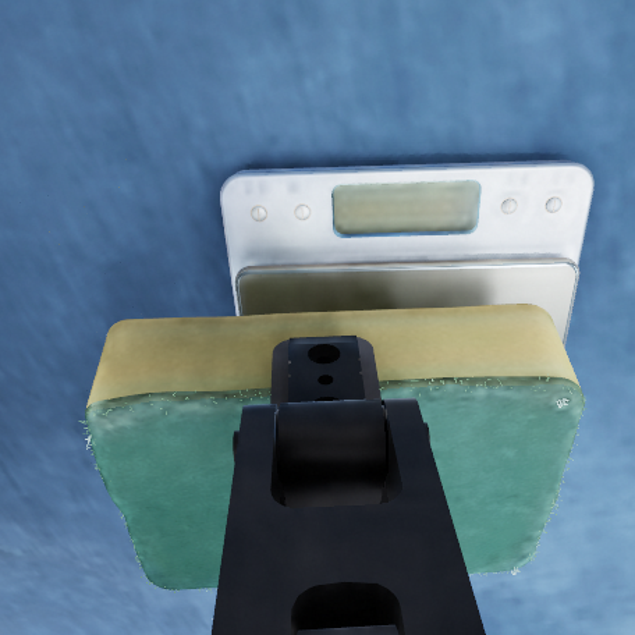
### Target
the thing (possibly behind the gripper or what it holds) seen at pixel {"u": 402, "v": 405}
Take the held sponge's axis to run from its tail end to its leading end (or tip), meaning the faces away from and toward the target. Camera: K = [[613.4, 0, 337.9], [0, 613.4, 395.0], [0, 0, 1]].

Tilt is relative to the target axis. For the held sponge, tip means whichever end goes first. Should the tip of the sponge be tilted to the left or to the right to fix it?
The tip should be tilted to the right.

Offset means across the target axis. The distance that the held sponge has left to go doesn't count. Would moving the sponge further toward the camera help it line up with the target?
No

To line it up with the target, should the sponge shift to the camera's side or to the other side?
the other side

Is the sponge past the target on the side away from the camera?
No

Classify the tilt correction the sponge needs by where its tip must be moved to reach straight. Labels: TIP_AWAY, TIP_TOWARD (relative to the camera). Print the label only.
TIP_AWAY

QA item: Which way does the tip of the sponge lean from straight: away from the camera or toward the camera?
The tip leans 6° toward the camera.

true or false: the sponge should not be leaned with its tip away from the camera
false

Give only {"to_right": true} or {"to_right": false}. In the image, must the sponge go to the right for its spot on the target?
{"to_right": true}

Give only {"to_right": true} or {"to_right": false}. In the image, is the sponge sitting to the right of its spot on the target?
{"to_right": false}

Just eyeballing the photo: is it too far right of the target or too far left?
It's too far left.
